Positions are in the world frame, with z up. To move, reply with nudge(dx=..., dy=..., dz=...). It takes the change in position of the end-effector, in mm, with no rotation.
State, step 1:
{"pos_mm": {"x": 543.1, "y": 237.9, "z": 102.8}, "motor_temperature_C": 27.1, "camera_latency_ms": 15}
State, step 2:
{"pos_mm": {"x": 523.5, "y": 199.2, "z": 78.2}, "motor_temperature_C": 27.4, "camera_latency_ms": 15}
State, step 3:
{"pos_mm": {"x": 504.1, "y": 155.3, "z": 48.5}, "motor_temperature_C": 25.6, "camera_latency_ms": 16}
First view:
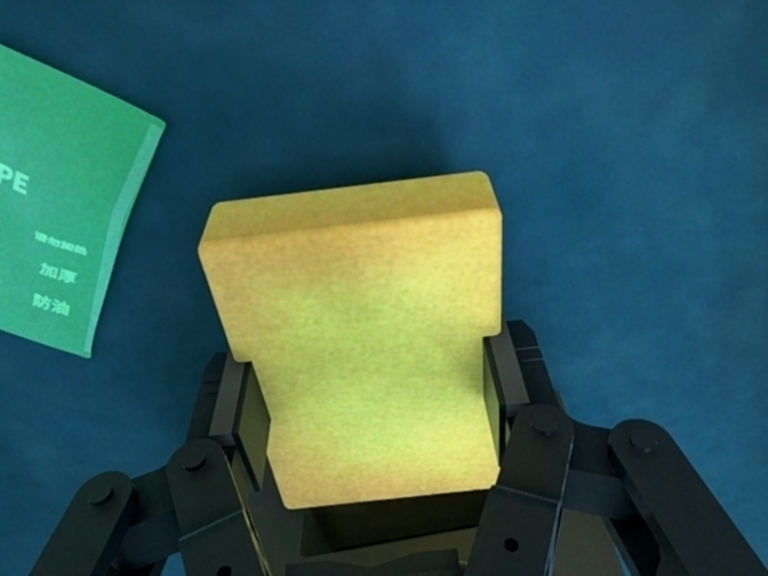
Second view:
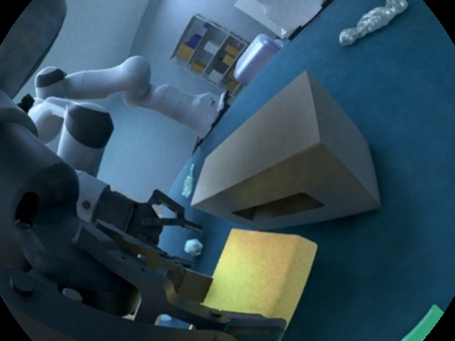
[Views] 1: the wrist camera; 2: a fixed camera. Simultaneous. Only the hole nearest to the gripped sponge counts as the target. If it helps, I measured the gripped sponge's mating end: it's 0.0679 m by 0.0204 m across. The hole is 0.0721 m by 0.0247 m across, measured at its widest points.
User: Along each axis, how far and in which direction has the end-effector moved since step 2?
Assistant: {"x": -19.4, "y": -43.9, "z": -29.7}
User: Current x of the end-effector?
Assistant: 504.1
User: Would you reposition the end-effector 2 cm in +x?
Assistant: nudge(dx=20.0, dy=0.0, dz=0.0)
